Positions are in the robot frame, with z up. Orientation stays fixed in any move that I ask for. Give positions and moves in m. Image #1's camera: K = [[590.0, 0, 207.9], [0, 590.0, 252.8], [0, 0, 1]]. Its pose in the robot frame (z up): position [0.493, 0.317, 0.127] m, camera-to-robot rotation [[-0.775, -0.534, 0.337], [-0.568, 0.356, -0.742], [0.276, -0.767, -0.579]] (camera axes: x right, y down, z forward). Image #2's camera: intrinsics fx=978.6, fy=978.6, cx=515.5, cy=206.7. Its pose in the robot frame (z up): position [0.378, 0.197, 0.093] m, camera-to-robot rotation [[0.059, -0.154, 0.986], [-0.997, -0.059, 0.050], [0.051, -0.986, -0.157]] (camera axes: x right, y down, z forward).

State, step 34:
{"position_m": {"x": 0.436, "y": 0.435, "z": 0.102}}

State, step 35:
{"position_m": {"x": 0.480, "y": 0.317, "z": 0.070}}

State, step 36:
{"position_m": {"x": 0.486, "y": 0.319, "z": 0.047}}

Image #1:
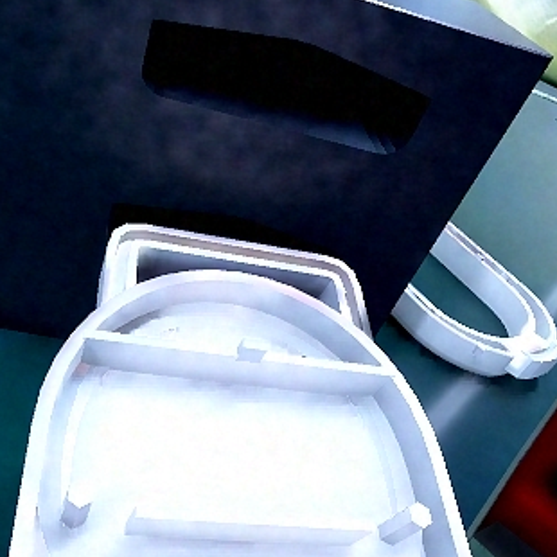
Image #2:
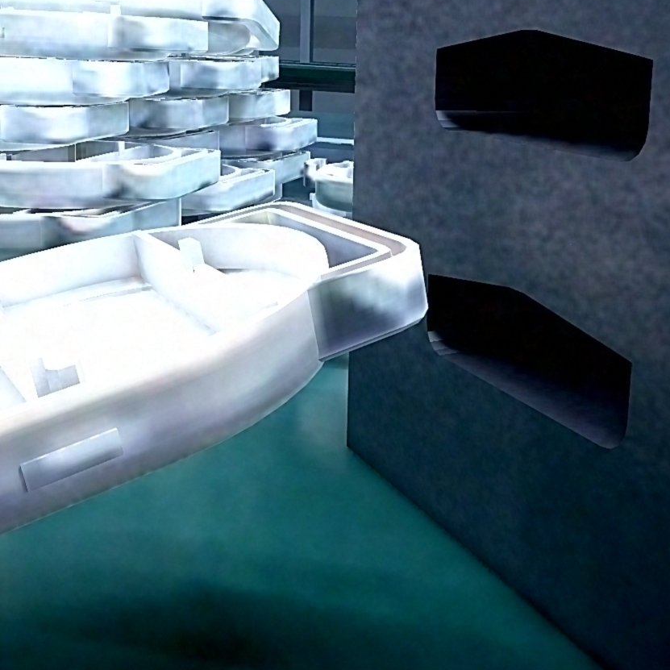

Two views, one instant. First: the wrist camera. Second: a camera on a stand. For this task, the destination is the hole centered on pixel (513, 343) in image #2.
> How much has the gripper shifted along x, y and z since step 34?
{"x": 0.050, "y": -0.116, "z": -0.055}
